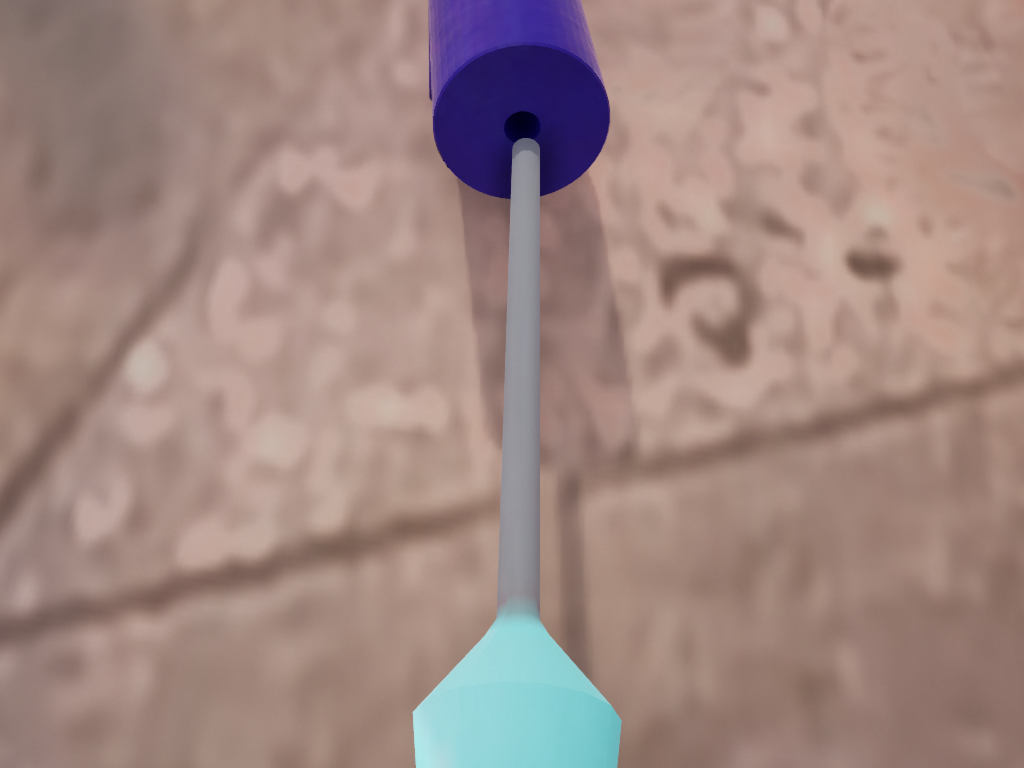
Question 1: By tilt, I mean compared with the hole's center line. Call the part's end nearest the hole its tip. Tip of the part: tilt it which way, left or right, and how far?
6° to the left
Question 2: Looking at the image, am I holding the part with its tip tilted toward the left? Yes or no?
No
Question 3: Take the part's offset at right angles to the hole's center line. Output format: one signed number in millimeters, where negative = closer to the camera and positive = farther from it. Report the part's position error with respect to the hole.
3
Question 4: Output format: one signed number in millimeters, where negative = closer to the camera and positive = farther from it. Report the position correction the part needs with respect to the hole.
-3
